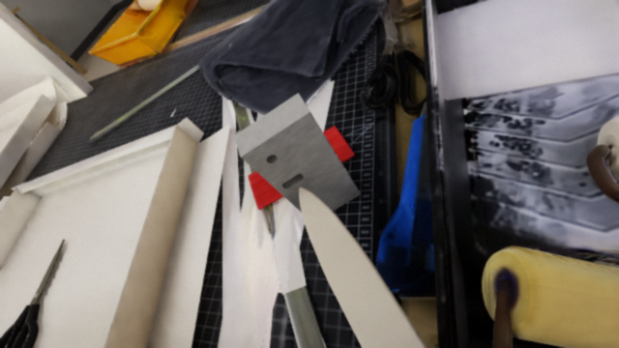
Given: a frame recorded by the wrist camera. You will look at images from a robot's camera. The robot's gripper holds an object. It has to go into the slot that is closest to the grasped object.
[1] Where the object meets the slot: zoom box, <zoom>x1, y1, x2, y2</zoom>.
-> <zoom>250, 140, 370, 260</zoom>
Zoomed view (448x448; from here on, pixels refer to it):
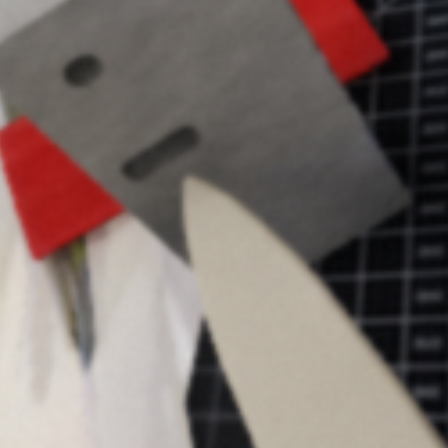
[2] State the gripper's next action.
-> Tilt the object's rear end 4 degrees left, pivoting on its leading end. Roll it 2 degrees clockwise, as seen from its rear end. Shift the object 3 mm left and 4 mm to the near side. Then guide it straight in.
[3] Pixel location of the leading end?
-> (189, 177)
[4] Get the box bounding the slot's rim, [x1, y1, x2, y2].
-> [121, 125, 201, 181]
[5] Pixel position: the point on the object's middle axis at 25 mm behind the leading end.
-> (249, 283)
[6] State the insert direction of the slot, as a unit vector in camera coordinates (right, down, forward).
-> [-0.34, -0.69, 0.64]
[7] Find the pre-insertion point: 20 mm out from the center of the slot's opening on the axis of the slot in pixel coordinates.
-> (198, 239)
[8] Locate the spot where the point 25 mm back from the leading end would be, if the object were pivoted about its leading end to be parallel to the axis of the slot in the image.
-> (239, 288)
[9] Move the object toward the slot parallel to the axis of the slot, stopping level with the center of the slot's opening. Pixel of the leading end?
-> (182, 161)
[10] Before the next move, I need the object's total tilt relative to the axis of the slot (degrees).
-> 4 degrees
